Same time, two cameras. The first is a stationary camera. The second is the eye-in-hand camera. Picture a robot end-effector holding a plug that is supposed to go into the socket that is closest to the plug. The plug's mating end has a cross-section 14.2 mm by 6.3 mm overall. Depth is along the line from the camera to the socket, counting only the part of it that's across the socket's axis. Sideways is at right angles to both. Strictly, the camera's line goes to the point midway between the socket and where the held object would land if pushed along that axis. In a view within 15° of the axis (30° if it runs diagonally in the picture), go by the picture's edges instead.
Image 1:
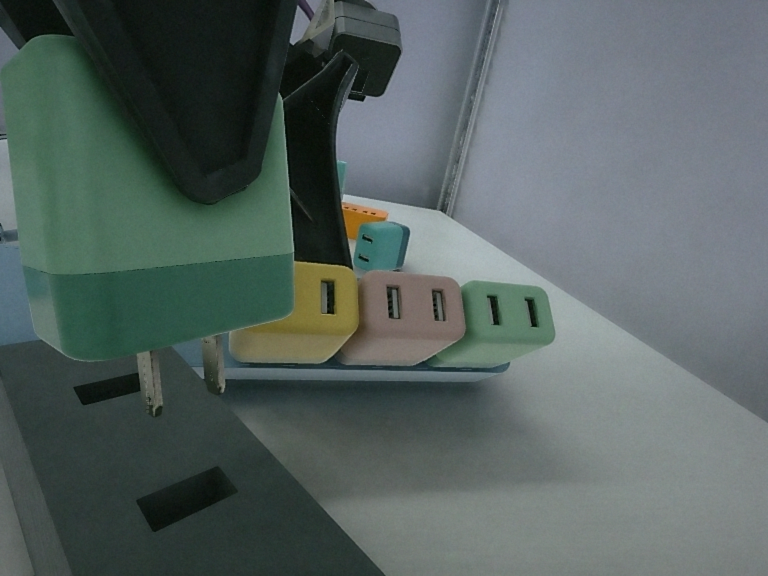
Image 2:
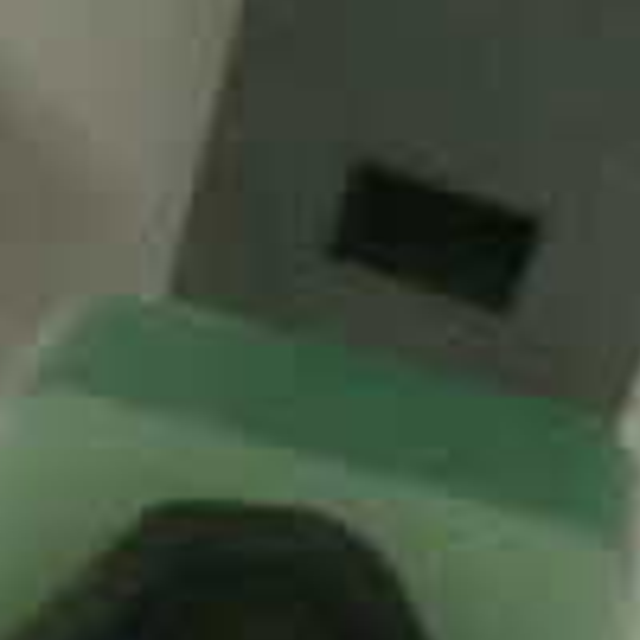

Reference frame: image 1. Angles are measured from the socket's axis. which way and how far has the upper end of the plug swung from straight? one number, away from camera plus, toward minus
+12°
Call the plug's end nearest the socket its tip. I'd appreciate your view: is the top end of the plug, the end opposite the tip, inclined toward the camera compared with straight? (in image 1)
No
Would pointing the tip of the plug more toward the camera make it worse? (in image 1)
Yes
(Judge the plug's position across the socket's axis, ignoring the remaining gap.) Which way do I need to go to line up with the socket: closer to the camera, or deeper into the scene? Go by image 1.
Closer to the camera.
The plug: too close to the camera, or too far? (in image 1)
Too far
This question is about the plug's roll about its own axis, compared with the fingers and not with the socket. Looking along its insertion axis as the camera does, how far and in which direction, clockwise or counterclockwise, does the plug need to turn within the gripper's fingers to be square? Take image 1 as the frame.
It needs to turn 9° clockwise in the fingers.
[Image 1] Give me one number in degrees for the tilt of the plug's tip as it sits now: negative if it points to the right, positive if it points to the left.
-8°
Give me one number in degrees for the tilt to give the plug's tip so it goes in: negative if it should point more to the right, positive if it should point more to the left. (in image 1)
+8°
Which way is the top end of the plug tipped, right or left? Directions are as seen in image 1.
It's tipped left.
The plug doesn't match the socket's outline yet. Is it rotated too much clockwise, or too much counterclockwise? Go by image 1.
It's rotated too much counterclockwise.
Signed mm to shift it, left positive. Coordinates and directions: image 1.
-1.7 mm
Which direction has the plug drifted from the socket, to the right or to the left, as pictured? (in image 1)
It has drifted to the left.
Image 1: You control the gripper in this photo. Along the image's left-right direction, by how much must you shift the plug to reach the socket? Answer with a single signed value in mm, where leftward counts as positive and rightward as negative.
-1.7 mm
